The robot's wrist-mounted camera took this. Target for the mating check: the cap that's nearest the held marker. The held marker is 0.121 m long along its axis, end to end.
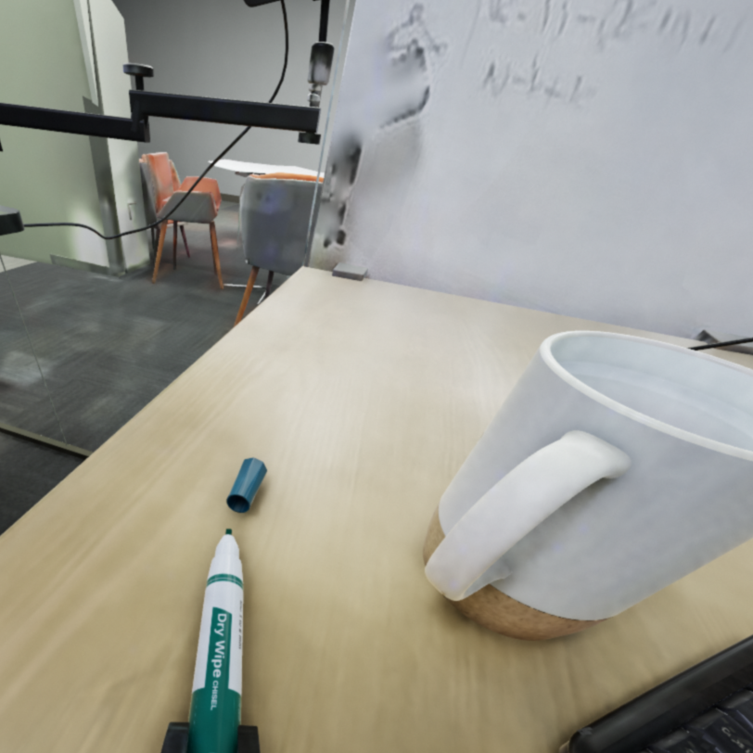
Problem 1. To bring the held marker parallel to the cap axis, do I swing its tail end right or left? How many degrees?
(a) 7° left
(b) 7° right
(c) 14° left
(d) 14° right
c
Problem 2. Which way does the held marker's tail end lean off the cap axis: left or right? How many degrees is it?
14° right
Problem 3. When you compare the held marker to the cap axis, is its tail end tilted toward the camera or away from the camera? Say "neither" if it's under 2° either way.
toward
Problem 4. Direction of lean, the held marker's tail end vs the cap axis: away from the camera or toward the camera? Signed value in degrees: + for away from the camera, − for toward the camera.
-7
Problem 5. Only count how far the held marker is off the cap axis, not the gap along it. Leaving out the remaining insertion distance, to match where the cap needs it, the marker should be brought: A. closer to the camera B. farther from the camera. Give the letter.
A
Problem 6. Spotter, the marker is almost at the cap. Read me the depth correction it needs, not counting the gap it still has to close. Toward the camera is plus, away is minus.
+3.4 mm
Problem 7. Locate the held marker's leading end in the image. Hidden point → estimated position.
(229, 529)
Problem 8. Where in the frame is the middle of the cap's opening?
(238, 503)
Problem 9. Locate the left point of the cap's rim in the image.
(227, 499)
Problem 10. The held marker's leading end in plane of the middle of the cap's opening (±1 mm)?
no
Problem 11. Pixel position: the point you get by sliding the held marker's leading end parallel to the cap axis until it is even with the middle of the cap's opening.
(238, 508)
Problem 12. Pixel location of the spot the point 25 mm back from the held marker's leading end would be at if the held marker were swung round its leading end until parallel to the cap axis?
(213, 564)
